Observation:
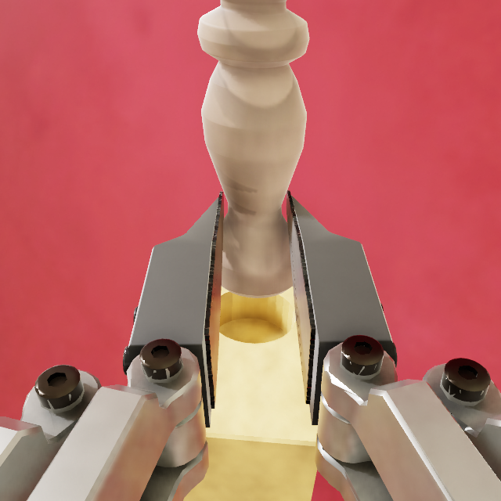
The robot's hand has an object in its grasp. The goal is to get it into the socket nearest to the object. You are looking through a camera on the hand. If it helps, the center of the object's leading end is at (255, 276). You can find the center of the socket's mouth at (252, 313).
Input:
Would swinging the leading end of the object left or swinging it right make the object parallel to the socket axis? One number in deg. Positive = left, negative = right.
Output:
0
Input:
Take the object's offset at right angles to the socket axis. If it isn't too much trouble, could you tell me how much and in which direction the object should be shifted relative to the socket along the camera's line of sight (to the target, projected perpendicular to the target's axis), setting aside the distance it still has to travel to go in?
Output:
9 mm away from the camera
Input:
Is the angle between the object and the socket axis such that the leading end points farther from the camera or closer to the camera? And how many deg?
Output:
2 deg closer
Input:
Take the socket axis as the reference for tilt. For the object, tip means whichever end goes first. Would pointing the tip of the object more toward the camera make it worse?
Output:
Yes
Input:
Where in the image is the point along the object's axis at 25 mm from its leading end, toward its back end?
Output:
(259, 191)
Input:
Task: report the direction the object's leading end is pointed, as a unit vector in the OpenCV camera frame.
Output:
[-0.03, 0.82, 0.57]
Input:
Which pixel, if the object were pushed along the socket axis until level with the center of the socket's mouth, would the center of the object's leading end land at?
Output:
(251, 336)
